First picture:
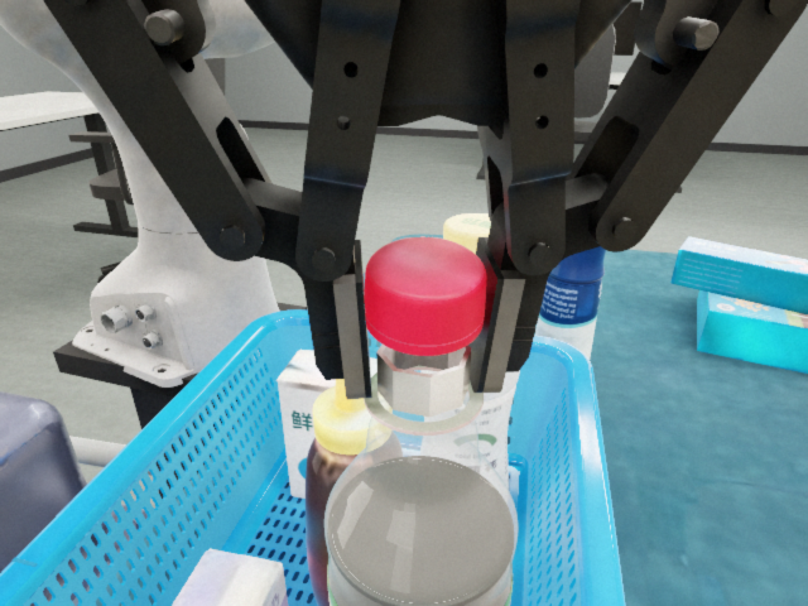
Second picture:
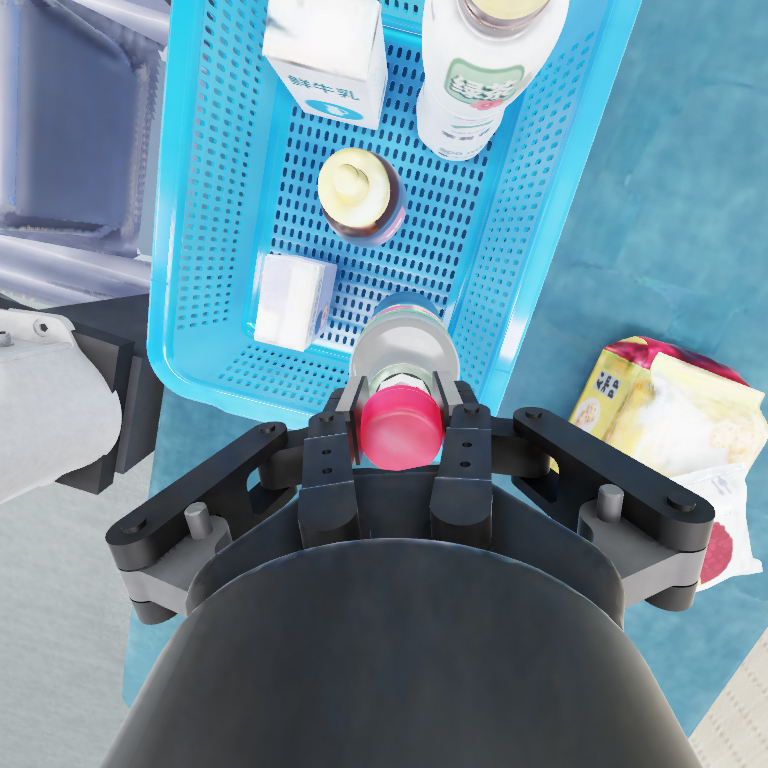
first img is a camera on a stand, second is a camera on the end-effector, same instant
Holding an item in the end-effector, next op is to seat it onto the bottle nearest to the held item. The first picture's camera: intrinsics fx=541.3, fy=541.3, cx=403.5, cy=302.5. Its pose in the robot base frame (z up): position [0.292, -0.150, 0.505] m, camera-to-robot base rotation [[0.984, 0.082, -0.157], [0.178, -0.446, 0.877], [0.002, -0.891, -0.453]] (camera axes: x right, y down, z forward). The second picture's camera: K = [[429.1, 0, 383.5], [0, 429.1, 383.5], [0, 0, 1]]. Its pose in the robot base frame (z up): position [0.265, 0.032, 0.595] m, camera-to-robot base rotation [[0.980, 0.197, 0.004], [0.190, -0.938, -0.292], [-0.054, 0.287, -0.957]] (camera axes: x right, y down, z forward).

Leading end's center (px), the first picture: [423, 315]
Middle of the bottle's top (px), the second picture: [402, 411]
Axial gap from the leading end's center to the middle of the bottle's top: 10.2 mm
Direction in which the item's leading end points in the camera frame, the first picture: [-0.02, 0.79, 0.61]
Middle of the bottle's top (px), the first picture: [424, 350]
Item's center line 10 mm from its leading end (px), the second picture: [401, 434]
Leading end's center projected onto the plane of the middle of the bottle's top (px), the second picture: [401, 410]

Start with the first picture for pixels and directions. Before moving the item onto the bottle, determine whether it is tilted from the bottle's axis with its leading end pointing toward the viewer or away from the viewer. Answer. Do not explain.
Away

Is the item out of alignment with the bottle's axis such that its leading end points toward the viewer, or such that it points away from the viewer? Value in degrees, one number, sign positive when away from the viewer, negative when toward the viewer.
+10.4
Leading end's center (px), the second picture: [401, 419]
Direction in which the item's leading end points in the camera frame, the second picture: [0.03, -0.46, 0.89]
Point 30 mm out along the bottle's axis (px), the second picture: [401, 441]

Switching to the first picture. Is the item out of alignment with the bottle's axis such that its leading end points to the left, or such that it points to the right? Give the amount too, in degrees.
Left, 1.7°

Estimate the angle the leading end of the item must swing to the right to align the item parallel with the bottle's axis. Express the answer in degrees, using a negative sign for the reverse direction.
+1.7
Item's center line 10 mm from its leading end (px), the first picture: [425, 284]
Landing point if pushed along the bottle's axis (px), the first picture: [422, 349]
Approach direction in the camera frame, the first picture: [0.00, 0.89, 0.45]
